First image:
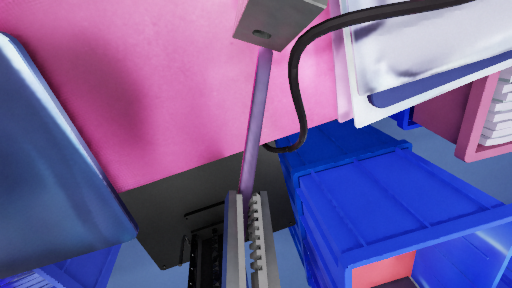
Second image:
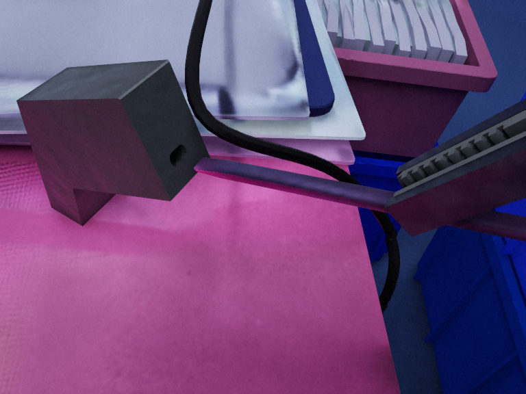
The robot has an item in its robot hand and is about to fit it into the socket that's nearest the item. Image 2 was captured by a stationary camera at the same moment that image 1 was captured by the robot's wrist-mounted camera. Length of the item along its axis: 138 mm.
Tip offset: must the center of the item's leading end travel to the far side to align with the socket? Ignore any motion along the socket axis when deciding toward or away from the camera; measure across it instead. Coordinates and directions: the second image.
no
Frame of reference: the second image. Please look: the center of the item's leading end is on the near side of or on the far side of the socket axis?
far side
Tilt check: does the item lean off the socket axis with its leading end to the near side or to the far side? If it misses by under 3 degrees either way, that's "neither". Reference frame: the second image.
near side
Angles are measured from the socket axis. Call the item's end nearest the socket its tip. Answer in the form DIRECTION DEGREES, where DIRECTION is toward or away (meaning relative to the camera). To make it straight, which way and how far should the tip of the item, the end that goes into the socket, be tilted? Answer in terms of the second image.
away 10
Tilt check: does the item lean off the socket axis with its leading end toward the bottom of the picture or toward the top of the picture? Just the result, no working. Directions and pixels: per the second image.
up
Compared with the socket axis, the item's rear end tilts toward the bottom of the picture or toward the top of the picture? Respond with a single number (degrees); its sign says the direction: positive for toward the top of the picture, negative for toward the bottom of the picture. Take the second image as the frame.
-6
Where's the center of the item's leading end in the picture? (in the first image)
(266, 48)
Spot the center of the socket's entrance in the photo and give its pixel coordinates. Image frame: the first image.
(261, 34)
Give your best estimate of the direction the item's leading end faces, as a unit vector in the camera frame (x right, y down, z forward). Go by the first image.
[0.15, -0.98, -0.14]
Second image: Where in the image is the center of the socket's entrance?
(178, 155)
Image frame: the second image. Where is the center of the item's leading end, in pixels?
(197, 163)
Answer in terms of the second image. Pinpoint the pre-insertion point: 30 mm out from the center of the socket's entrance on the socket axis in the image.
(249, 160)
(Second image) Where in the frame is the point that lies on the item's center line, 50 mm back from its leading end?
(332, 190)
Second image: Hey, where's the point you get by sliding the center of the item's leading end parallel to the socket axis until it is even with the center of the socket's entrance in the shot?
(193, 163)
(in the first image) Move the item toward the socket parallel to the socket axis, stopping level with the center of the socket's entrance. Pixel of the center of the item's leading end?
(266, 44)
